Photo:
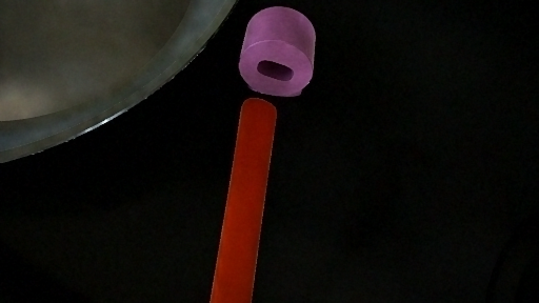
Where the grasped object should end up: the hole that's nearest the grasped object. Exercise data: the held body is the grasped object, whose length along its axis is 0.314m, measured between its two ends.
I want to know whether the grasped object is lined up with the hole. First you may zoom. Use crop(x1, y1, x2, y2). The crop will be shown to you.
crop(190, 20, 350, 180)
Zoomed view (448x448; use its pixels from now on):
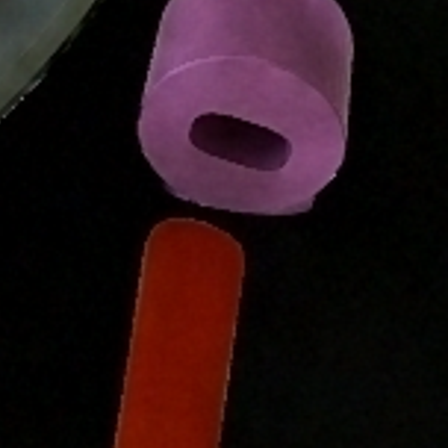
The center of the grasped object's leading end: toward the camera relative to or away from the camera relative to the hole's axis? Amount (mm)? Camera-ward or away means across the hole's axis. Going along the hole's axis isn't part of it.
away, 6.9 mm
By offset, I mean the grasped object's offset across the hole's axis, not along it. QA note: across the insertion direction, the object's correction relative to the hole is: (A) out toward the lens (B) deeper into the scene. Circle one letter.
A
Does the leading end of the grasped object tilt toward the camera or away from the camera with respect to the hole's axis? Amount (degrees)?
toward, 1°
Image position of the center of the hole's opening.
(240, 142)
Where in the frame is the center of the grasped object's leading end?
(198, 228)
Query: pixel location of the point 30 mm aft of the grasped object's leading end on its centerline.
(175, 382)
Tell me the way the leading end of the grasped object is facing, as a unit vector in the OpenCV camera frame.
[0.10, -0.85, 0.52]
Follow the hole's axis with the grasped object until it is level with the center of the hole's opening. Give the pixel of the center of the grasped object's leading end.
(209, 166)
